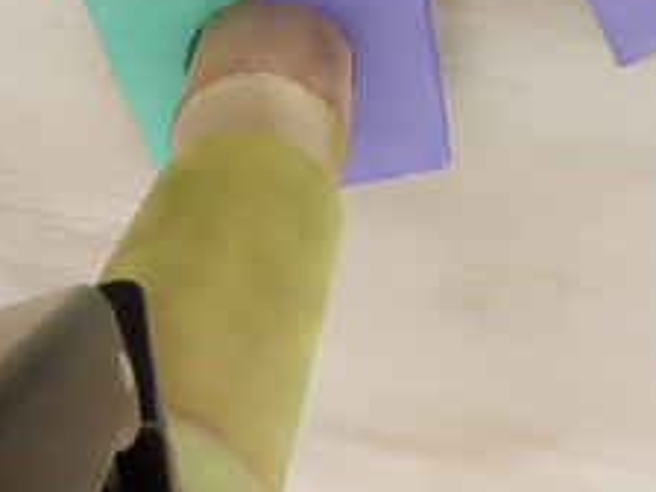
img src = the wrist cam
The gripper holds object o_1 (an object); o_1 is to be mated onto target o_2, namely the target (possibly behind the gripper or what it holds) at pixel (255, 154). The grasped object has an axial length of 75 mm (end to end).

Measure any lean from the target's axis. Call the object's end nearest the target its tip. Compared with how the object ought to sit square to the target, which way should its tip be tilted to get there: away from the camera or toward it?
Toward it
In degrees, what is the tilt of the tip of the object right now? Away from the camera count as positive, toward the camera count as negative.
+3.6°
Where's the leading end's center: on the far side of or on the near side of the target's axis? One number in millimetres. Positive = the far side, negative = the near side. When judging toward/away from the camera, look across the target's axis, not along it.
-2.1
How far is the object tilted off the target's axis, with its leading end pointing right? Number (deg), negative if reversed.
6.6
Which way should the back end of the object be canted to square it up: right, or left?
It should be canted right.
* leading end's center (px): (247,214)
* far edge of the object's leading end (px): (233,289)
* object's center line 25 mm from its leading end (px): (217,288)
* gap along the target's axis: 24.7 mm
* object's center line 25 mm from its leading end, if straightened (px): (232,298)
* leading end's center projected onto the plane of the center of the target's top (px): (260,146)
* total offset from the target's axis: 2.2 mm
